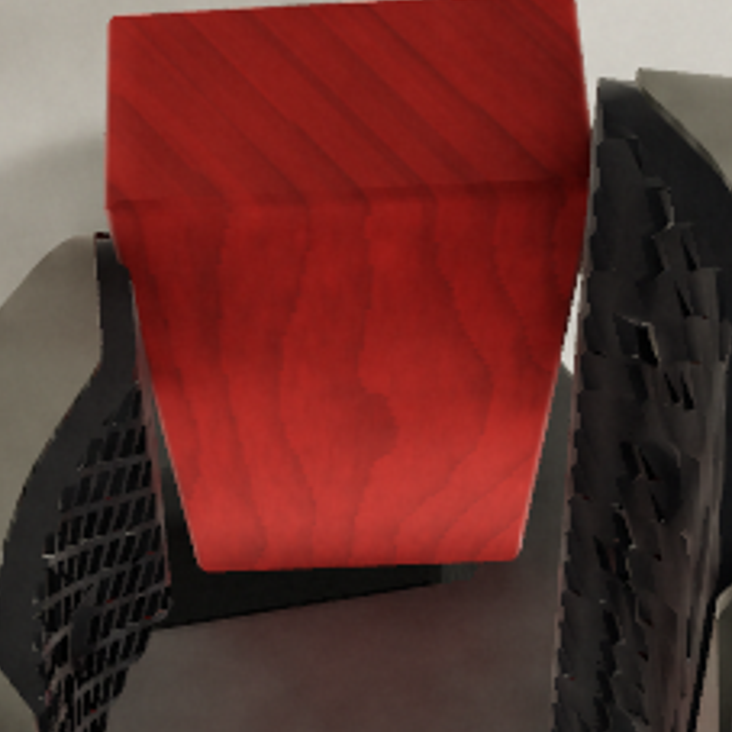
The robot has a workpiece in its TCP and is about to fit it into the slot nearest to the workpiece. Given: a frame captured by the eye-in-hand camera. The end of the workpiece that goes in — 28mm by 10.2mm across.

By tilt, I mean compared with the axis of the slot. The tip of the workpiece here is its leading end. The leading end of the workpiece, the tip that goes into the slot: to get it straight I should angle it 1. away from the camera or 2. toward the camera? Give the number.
2

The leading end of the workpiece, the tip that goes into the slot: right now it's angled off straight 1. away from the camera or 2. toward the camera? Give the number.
1

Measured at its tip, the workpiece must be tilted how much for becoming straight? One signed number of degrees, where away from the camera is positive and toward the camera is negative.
-2°

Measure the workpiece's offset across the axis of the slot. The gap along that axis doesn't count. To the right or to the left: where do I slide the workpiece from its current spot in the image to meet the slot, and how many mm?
To the left, 6.8 mm

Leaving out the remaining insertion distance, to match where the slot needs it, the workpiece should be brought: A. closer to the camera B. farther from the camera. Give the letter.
B

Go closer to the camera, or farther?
Farther.

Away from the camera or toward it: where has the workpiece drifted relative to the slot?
Toward it

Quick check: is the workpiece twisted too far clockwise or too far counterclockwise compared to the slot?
clockwise

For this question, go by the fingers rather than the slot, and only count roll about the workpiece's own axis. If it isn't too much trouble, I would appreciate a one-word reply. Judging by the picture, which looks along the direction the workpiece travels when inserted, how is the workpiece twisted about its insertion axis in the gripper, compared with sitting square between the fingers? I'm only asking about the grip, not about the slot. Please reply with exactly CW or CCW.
CCW
